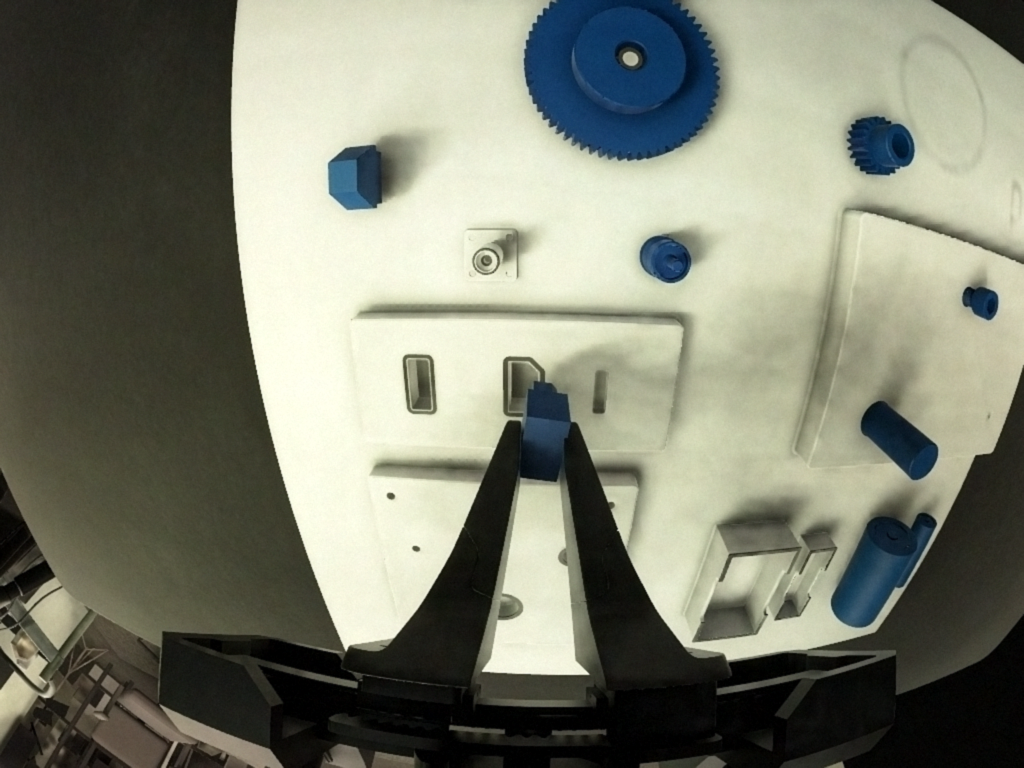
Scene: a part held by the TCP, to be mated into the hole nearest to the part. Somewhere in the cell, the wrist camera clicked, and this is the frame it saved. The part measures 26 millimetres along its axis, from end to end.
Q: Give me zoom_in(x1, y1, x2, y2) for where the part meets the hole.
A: zoom_in(450, 330, 620, 500)
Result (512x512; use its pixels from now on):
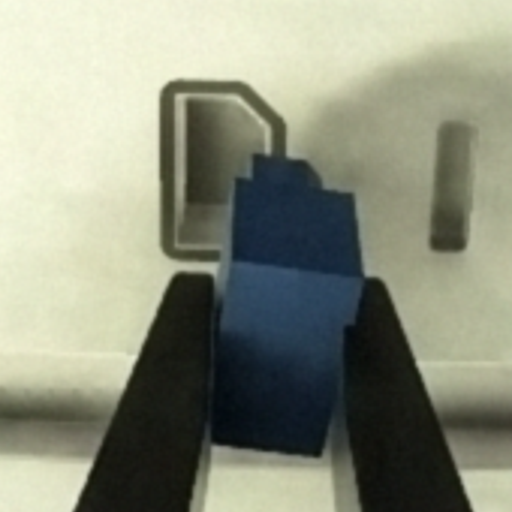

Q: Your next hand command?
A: Tilt the part's tail end 4 degrees toward the viewer, pivoting on its leading end. Move the part 6.2 mm to the left and 1.3 mm toward the viewer. Then guide it straight in.

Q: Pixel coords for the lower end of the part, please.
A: (276, 224)

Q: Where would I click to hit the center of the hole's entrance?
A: (222, 174)

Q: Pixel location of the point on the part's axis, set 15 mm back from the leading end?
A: (277, 299)

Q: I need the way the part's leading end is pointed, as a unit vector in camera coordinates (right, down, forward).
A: [0.05, -0.46, 0.89]

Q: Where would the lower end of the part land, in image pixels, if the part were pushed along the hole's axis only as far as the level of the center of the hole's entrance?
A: (275, 186)

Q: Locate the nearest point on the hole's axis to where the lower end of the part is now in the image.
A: (219, 211)

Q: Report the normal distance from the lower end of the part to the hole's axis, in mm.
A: 6.4
